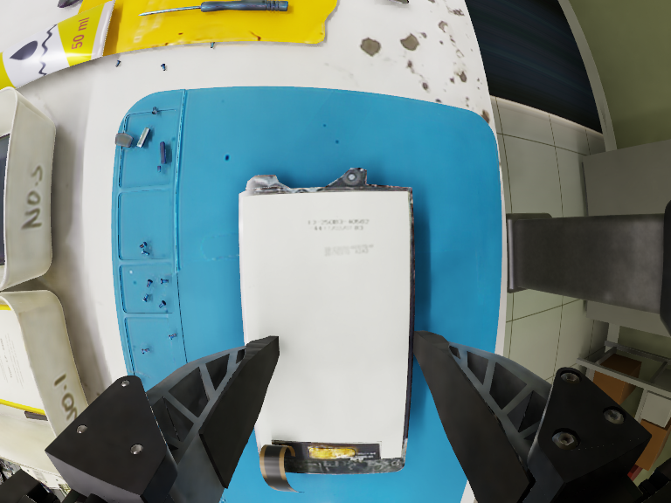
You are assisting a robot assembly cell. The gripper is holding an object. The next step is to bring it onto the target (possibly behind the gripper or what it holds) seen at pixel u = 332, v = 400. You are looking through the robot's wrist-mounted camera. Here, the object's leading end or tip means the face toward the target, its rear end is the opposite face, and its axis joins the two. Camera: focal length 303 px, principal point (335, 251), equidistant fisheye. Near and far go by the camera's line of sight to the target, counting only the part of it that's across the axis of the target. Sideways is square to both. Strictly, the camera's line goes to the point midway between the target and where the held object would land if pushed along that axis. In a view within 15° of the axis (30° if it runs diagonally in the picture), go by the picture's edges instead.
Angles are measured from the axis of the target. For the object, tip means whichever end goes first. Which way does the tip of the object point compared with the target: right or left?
Right
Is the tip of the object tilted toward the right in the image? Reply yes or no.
yes
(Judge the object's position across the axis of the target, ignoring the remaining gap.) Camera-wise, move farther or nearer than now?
Farther
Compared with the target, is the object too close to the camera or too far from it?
Too close
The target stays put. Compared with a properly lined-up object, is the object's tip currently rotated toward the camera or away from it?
The tip is rotated 7° away from the camera.
